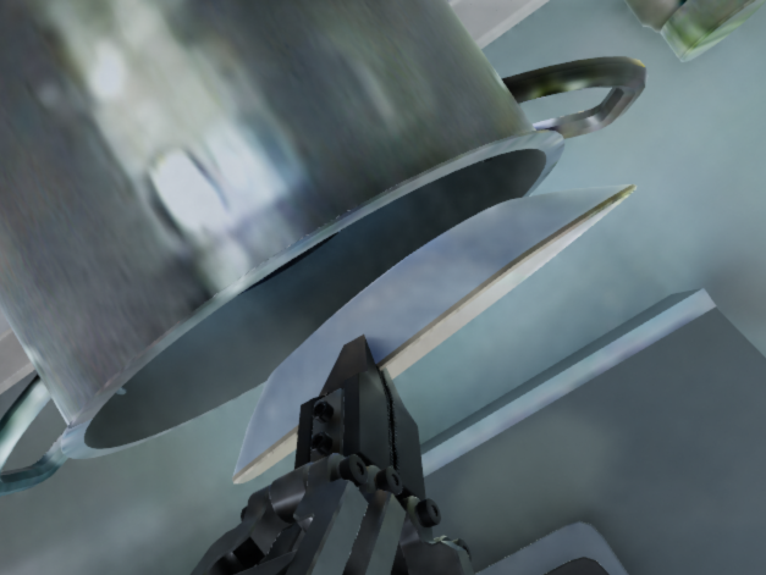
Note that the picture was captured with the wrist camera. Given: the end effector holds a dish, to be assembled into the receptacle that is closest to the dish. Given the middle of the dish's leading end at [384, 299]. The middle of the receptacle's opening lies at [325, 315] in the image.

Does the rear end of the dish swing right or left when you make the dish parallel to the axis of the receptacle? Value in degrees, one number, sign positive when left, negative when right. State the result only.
4
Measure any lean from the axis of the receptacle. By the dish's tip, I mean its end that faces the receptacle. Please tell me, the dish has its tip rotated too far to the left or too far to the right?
Too far to the left.
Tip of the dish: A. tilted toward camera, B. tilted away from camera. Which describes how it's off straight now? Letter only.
B
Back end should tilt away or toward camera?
away
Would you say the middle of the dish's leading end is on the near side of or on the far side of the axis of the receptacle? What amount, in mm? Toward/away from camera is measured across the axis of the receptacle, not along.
Can't tell exactly from this view: probably between 13 mm to the near side and 3 mm to the far side. I'd look again from closer, or from another side.
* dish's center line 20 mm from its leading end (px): [410, 333]
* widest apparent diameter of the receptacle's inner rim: 542 px
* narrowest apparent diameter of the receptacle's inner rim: 92 px
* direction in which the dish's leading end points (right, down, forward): [-0.59, -0.80, 0.11]
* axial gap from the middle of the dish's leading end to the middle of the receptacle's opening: 9 mm
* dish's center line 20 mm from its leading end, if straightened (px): [407, 335]
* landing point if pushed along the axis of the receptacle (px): [374, 284]
